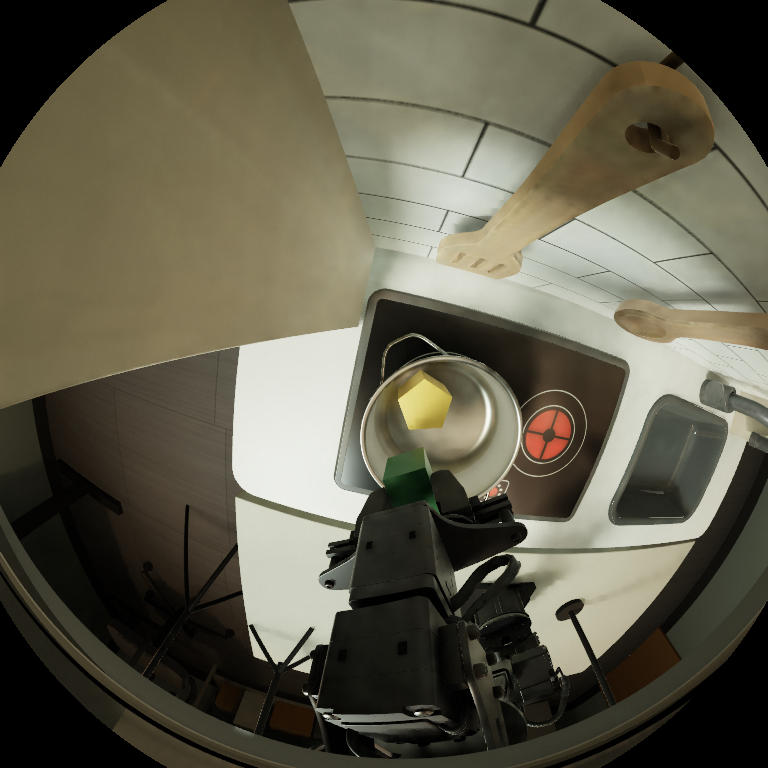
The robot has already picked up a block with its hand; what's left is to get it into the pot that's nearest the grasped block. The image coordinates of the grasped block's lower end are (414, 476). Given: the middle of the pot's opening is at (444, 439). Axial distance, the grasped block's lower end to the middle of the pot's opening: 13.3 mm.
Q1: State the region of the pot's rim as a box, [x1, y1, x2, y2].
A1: [364, 360, 518, 505]

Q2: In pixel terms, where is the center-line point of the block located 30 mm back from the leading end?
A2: (414, 497)

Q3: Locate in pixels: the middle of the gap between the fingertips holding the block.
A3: (414, 492)

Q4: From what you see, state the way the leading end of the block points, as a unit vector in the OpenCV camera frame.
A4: [0.09, -0.13, 0.99]

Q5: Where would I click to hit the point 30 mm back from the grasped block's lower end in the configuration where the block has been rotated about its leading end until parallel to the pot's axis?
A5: (416, 500)

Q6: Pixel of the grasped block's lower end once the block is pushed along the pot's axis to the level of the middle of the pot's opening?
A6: (413, 468)

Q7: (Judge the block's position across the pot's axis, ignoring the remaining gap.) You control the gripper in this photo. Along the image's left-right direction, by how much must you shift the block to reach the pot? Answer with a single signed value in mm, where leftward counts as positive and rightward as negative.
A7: -25.7 mm

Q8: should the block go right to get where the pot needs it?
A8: yes

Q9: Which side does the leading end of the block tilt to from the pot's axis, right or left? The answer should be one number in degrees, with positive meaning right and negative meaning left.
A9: 1

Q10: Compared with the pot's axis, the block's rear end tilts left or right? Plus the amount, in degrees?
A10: left, 1°

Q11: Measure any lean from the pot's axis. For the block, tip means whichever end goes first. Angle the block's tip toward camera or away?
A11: toward

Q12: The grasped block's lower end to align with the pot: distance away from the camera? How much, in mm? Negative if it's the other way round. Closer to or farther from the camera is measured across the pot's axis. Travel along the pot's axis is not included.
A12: -17.3

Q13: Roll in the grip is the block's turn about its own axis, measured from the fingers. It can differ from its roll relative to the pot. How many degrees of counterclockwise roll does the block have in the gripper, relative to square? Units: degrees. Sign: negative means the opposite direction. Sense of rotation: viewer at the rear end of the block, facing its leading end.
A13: 0

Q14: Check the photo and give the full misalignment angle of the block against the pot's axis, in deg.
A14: 5°
